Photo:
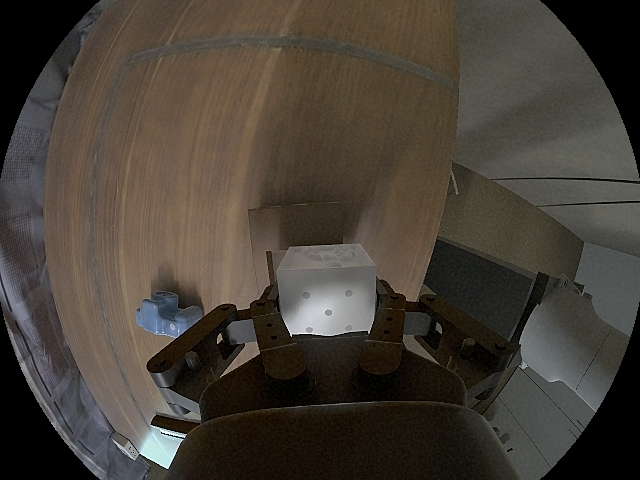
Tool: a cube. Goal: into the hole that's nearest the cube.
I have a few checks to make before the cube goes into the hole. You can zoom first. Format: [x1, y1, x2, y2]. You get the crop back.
[250, 190, 450, 390]
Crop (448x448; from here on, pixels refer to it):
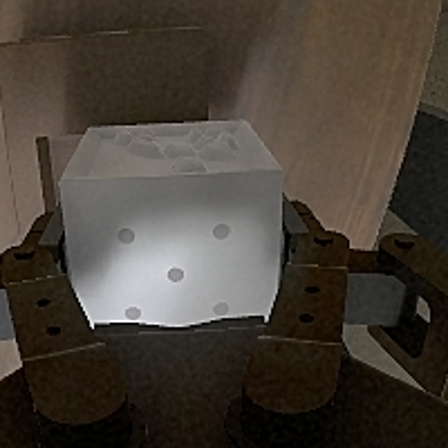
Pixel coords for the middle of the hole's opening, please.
(111, 201)
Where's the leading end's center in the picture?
(170, 197)
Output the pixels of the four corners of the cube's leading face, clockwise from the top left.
(87, 127), (246, 119), (245, 259), (101, 266)
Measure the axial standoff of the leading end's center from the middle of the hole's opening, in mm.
19.8 mm
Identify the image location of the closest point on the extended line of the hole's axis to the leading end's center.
(107, 221)
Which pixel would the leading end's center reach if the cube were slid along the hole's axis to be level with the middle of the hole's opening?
(169, 179)
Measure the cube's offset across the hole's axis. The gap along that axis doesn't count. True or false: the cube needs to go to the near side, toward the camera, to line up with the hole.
False
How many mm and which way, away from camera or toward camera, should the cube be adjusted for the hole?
10.7 mm away from the camera.
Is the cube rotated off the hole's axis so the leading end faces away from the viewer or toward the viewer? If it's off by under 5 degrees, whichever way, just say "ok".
ok
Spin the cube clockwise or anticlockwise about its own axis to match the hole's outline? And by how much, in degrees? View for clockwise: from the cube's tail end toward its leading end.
anticlockwise, 1 degree
